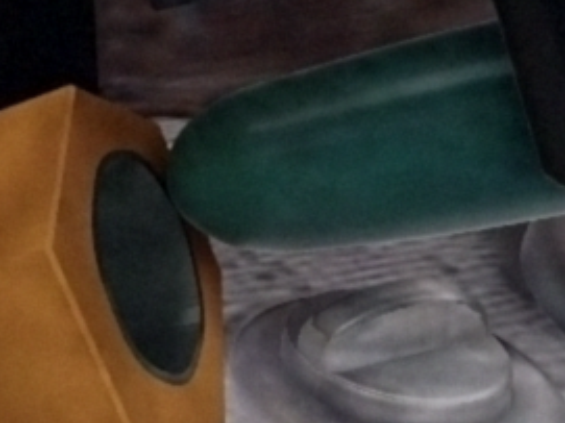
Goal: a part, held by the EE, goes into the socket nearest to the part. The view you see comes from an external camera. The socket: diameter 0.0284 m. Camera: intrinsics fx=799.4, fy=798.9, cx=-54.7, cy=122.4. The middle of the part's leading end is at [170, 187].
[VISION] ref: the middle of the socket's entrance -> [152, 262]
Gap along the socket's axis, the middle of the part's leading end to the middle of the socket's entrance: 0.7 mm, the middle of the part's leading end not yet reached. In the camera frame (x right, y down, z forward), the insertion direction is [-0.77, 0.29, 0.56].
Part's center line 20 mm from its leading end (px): [316, 156]
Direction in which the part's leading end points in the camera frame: [-0.81, 0.25, 0.54]
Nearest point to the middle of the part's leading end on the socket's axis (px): [157, 261]
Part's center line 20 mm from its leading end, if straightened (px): [313, 149]
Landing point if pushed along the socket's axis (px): [166, 188]
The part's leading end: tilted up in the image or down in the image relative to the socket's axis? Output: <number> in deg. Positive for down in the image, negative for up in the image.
-3
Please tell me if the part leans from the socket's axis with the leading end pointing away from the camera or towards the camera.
Towards
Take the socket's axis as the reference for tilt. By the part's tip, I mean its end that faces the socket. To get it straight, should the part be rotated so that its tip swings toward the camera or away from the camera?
Away from the camera
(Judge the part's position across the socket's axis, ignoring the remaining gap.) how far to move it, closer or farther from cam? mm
closer, 12.2 mm
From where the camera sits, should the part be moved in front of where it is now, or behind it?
in front
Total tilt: 3°
